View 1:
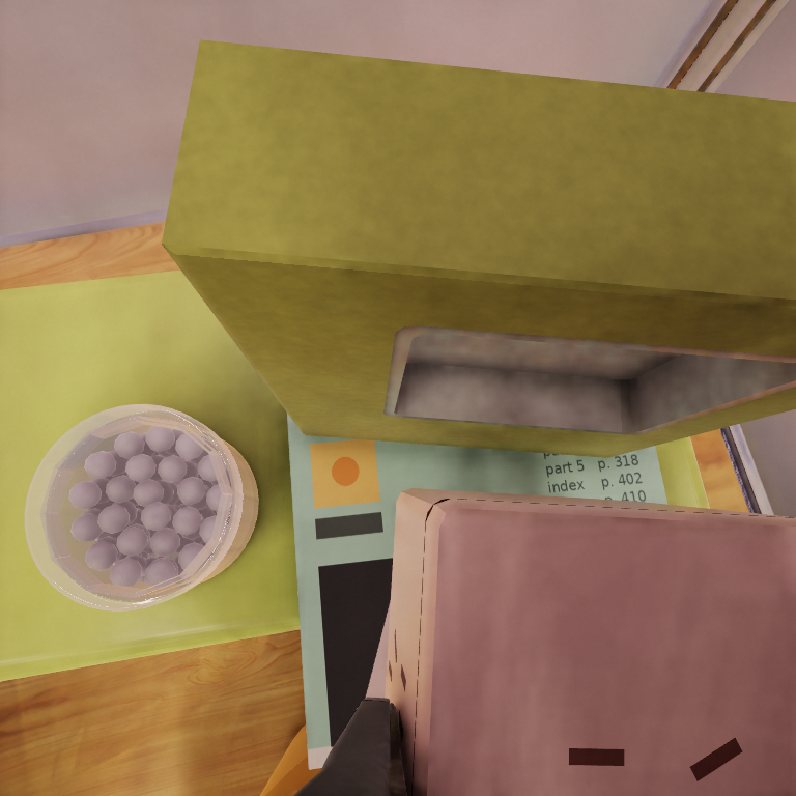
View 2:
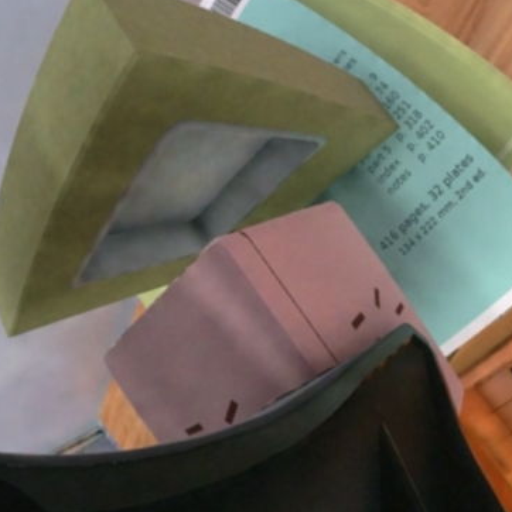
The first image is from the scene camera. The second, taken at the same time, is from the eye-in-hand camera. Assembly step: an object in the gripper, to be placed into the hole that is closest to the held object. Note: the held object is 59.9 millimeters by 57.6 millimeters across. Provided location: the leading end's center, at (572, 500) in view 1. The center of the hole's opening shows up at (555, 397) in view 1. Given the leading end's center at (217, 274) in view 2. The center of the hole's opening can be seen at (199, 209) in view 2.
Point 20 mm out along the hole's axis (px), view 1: (556, 495)
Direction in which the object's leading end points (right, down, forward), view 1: [0.06, -0.99, 0.15]
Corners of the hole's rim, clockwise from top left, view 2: (176, 128), (323, 142), (211, 248), (74, 285)
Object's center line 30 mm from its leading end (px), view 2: (281, 364)
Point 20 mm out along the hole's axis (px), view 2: (232, 265)
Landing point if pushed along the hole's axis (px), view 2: (180, 211)
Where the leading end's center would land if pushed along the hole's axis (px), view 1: (570, 388)

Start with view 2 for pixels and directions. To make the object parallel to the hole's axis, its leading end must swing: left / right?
Right

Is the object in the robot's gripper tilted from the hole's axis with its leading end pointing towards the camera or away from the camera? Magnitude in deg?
Towards, 3°

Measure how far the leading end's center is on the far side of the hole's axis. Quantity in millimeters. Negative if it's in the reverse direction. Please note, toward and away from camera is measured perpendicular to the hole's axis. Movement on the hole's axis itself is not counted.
-5.8

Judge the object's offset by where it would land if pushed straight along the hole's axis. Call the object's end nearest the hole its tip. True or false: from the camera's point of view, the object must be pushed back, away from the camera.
True

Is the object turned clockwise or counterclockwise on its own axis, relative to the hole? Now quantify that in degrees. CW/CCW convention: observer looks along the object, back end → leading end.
Clockwise, 2°

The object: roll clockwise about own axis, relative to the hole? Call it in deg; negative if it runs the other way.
2

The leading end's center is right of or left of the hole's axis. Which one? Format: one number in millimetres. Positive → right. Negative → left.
-5.0

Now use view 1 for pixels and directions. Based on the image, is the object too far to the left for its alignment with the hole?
No

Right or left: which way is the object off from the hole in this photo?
It's off to the right.

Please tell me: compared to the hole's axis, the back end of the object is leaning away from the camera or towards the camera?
Away

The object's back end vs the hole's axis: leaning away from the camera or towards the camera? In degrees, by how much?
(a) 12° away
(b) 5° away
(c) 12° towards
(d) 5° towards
b
